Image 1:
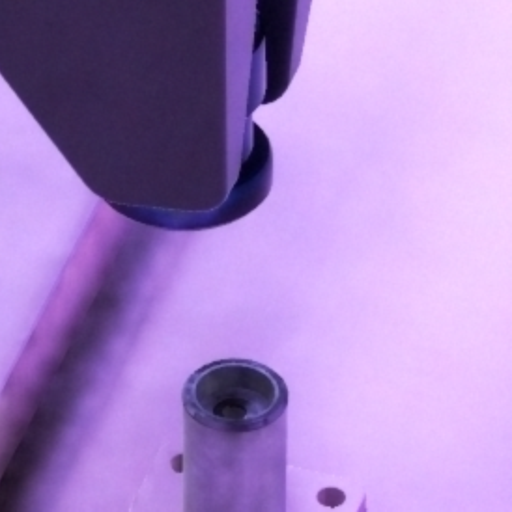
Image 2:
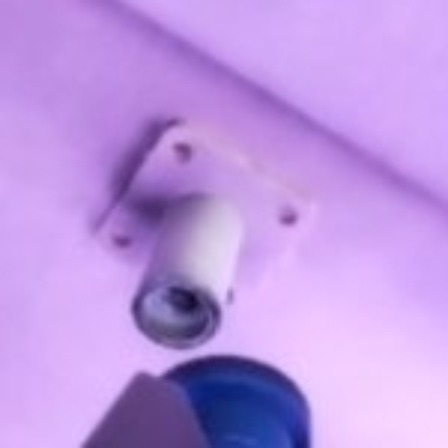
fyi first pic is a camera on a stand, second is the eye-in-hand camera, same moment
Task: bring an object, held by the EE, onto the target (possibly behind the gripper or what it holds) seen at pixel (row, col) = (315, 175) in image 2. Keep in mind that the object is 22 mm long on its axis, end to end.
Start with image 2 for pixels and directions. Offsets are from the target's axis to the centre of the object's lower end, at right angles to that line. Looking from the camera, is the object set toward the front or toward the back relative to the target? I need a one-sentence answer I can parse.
It is set toward the front.

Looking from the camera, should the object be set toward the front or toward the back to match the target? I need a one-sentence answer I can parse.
It should be set toward the back.

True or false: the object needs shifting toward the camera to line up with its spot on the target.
False

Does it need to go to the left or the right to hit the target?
left

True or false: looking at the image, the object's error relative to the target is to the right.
True

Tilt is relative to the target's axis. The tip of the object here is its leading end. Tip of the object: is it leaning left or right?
Left.

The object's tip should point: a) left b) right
b

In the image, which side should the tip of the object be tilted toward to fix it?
Right
